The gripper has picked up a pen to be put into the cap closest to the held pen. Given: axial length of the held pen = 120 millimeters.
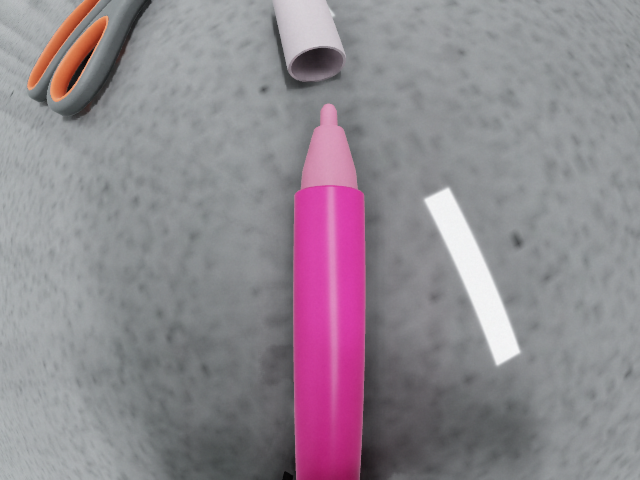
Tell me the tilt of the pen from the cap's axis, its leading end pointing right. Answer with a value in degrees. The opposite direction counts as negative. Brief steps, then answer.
Leading end at [328, 106]
50 mm back along its center line: [329, 318]
If it were straight, that would be at [377, 313]
The difference has a component of 48.2 px left
At about 4.62 px/mm, that's 48.2 / 4.62 = 10.4 mm
Its tail end leans asin(10.4 / 50) = 12° that way, so its leading end points right
Final answer: 12
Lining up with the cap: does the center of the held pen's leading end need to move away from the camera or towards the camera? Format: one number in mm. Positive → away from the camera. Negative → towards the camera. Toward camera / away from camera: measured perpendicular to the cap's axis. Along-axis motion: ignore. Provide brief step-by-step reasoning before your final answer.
Leading end at [328, 106], cap at [317, 65]
Gap along the axis ≈ 15.1 mm
Pushed straight in, it lands at [316, 61]
Its miss has a component of 4.2 px towards the camera
Scale that way ≈ 2.23 px/mm
Offset = 4.2 / 2.23 = 1.9 mm
Final answer: 1.9
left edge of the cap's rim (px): [291, 72]
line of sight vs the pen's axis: 60 deg
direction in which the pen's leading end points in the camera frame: [0.00, -0.99, 0.11]
